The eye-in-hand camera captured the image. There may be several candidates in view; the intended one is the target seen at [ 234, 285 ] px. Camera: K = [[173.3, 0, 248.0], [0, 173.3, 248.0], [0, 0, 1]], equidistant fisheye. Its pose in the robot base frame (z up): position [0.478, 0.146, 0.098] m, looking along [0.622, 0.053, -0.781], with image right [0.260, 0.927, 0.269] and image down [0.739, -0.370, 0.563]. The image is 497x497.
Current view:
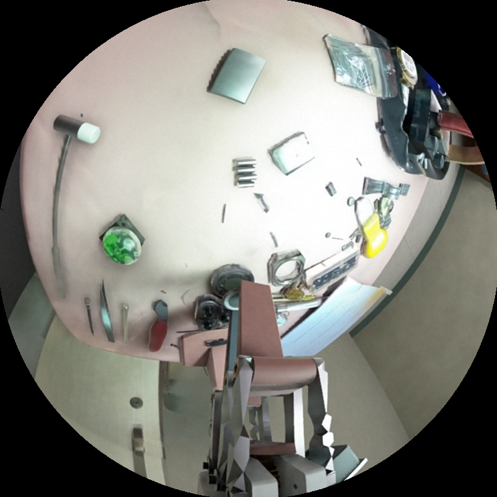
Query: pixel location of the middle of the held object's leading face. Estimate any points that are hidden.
(238,298)
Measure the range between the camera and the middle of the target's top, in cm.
13.2 cm
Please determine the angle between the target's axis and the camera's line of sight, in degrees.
48°
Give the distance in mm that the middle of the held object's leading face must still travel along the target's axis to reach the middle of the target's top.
9.4 mm
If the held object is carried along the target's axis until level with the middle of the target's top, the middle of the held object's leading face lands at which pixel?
(235,288)
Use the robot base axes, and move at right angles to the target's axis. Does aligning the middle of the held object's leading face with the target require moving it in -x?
Yes
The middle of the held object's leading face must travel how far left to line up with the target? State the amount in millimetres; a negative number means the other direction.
0.3
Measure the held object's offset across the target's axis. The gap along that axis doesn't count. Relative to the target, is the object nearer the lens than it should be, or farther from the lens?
Farther
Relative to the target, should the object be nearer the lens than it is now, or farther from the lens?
Nearer
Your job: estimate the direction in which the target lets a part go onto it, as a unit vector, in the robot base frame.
[0.00, 0.00, -1.00]
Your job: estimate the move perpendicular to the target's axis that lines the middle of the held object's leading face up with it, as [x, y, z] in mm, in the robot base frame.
[-4.2, 0.3, 0.0]
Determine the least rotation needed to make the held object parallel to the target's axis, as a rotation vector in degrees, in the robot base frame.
[-1, 2, 0]
